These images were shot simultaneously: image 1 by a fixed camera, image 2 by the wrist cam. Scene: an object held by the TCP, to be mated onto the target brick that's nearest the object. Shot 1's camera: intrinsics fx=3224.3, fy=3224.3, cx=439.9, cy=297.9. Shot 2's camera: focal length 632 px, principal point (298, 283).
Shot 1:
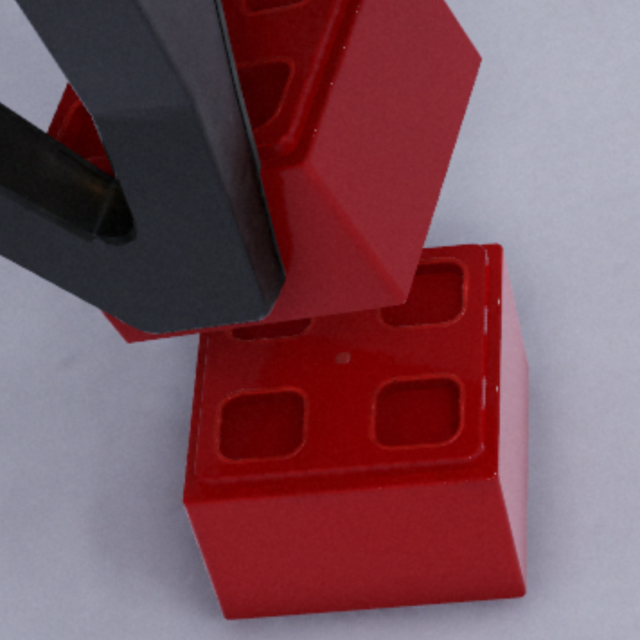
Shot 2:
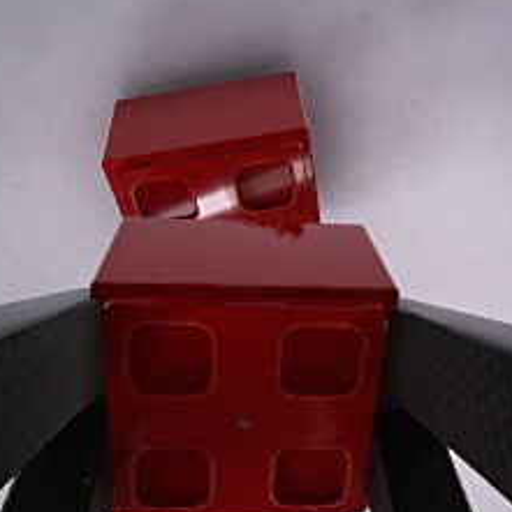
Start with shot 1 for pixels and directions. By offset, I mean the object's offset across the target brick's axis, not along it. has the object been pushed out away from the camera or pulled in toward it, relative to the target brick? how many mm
pushed out away from the camera, 2 mm

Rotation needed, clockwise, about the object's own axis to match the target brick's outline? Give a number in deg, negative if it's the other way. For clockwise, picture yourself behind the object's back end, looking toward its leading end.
-13

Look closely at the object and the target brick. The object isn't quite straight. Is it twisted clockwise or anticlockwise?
clockwise

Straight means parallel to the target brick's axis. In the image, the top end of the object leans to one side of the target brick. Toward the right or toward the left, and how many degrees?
Toward the left, 16°

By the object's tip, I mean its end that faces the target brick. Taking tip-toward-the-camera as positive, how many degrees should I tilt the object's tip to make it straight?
-6 degrees

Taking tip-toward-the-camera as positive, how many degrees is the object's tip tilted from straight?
6 degrees

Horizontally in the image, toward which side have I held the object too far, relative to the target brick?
The right.

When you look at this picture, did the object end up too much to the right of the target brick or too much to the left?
right
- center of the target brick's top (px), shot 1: (342, 357)
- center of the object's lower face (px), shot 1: (305, 199)
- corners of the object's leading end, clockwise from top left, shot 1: (214, 104), (484, 55), (406, 305), (123, 345)
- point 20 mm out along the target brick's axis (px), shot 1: (303, 218)
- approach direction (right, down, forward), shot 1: [0.16, 0.67, 0.73]
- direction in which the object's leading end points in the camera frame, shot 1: [0.45, 0.63, 0.63]
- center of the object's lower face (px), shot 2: (242, 327)
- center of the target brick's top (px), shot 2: (225, 234)
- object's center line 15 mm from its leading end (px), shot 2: (243, 390)
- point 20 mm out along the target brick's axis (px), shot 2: (228, 324)
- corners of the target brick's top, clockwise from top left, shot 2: (108, 174), (303, 142), (322, 283), (162, 309)
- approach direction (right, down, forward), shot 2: [-0.10, -0.68, 0.72]
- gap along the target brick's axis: 21 mm
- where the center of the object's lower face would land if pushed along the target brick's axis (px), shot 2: (237, 233)
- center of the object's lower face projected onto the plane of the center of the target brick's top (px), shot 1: (345, 343)

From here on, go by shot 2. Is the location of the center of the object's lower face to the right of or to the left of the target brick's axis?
right

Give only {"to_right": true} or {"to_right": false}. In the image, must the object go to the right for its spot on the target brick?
{"to_right": false}
